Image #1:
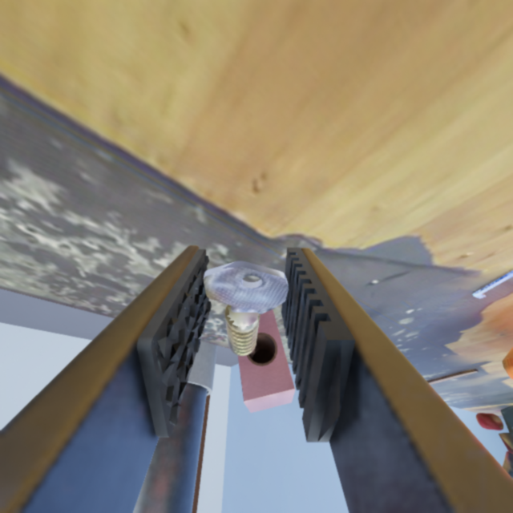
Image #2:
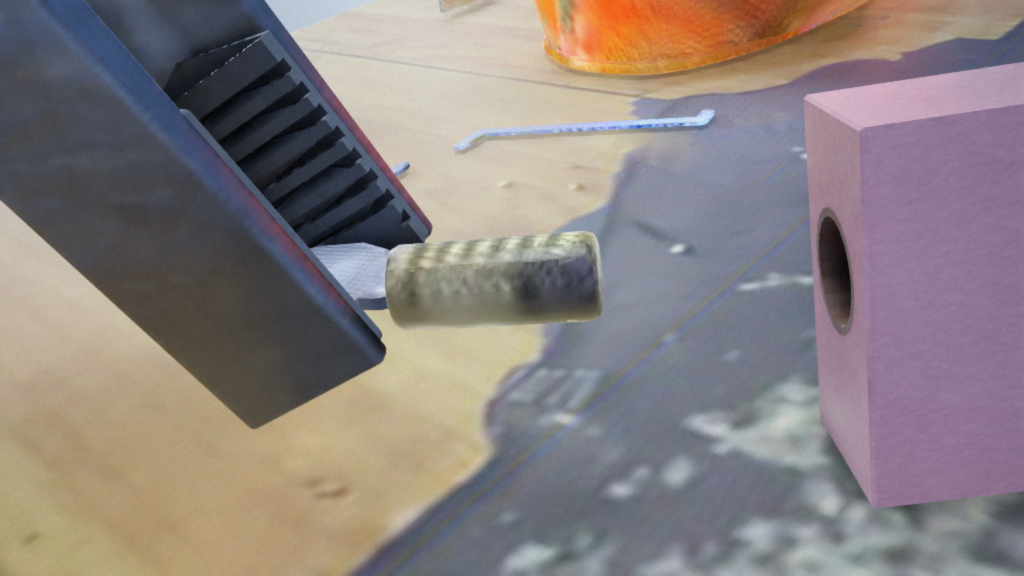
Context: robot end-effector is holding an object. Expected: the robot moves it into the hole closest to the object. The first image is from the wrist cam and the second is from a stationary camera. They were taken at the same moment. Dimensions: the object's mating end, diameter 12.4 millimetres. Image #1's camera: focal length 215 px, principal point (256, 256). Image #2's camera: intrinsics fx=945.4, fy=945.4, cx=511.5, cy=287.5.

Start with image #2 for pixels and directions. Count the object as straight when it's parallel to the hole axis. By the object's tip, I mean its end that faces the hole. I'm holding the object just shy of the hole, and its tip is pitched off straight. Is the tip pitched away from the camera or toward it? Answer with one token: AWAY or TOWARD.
TOWARD
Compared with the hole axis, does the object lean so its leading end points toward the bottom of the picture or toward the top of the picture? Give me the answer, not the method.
down
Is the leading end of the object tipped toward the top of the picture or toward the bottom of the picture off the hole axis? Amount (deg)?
down, 4°
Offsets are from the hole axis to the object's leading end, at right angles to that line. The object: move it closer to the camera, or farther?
Farther
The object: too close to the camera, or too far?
Too close
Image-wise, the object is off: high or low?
High
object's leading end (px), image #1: (242, 342)
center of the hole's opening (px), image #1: (261, 348)
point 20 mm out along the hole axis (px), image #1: (259, 334)
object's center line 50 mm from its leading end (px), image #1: (242, 273)
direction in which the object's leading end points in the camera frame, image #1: [-0.05, 0.66, 0.75]
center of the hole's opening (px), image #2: (834, 271)
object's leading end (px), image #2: (600, 275)
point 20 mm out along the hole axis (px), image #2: (695, 290)
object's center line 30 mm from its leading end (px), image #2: (390, 288)
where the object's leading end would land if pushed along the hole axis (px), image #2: (849, 240)
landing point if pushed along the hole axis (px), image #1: (249, 365)
